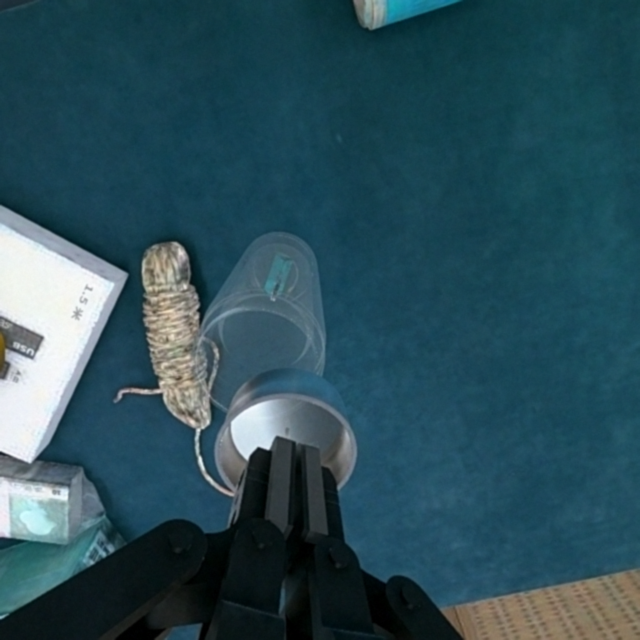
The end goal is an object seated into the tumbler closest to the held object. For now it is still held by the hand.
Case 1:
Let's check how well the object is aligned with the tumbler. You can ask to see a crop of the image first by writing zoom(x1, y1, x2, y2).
zoom(80, 220, 420, 560)
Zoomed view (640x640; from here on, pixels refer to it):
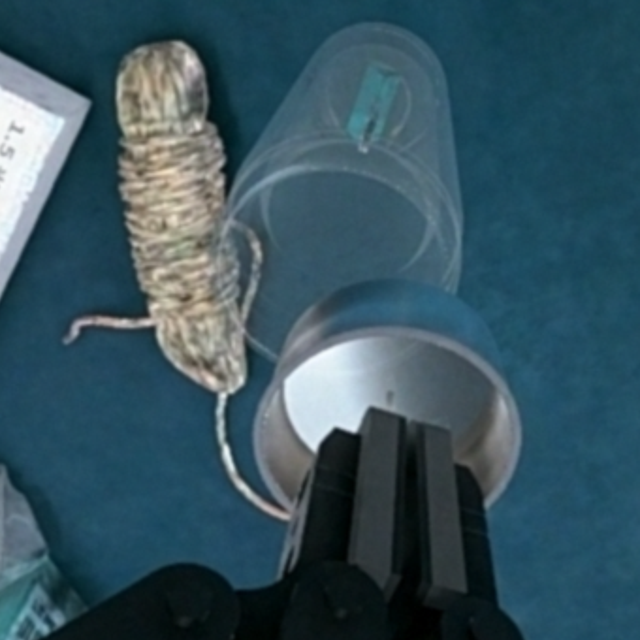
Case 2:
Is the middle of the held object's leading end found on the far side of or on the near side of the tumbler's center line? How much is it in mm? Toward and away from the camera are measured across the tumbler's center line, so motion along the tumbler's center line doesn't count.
Far side, 5.9 mm
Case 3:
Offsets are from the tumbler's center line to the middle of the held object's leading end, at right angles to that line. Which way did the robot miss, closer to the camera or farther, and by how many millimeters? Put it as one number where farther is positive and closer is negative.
+5.9 mm
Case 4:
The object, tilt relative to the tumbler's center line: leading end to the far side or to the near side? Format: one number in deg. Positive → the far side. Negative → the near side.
0
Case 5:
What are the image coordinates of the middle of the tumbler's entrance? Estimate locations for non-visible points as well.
(335, 274)
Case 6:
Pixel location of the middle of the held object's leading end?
(391, 376)
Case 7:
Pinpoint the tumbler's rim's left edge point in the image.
(223, 259)
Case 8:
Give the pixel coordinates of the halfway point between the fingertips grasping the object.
(388, 482)
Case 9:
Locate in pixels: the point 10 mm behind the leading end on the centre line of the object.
(389, 405)
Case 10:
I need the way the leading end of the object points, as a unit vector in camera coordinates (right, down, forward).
[-0.05, -0.36, 0.93]
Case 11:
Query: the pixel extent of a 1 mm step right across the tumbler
4.1
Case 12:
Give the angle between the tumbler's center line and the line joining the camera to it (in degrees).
28°
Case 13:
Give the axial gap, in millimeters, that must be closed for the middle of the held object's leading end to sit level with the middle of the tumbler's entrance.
31.8 mm
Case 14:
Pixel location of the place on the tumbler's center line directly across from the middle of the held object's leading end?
(319, 344)
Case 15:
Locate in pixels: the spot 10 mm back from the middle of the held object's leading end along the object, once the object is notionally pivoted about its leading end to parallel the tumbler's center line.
(389, 405)
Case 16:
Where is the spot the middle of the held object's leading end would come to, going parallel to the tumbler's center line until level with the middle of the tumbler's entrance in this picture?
(395, 303)
